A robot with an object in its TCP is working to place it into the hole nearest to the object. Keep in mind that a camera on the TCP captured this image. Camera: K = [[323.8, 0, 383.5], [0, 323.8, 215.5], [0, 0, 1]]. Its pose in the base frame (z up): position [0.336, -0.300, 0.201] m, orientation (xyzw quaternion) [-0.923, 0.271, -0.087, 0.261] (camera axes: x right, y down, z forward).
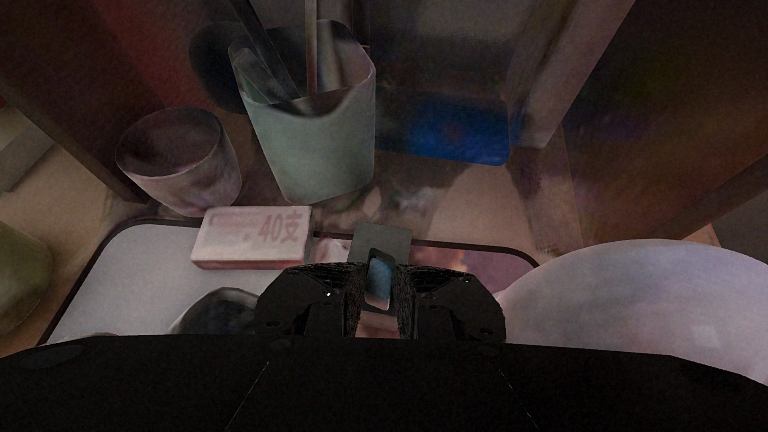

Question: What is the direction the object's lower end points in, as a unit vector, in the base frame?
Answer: [-0.05, -0.05, -1.00]

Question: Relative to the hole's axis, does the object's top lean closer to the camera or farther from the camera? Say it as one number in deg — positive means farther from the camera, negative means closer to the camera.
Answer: 4

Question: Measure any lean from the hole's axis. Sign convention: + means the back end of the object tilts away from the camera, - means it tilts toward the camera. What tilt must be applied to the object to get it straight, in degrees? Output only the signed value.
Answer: -4

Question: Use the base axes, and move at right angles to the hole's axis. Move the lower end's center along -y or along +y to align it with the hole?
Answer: +y

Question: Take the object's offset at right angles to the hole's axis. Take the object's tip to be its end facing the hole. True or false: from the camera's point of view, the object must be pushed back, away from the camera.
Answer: True

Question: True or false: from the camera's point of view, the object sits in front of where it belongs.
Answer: True

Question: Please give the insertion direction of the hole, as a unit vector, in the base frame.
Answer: [0.00, 0.00, -1.00]

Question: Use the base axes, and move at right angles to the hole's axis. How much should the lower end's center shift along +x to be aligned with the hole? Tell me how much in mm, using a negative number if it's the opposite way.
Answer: 8.2

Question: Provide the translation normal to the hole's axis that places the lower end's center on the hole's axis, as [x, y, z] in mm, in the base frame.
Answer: [8.2, 11.4, 0.0]

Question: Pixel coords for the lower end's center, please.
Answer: [379, 290]

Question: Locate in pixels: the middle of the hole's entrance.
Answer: [380, 269]

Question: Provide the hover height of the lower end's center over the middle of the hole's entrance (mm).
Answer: 6.2

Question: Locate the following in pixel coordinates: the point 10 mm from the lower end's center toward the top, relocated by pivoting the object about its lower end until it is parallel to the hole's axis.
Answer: [379, 283]

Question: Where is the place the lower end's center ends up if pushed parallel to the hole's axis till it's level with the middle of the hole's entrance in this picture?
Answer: [379, 294]

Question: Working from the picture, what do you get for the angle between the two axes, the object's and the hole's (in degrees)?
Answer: 4
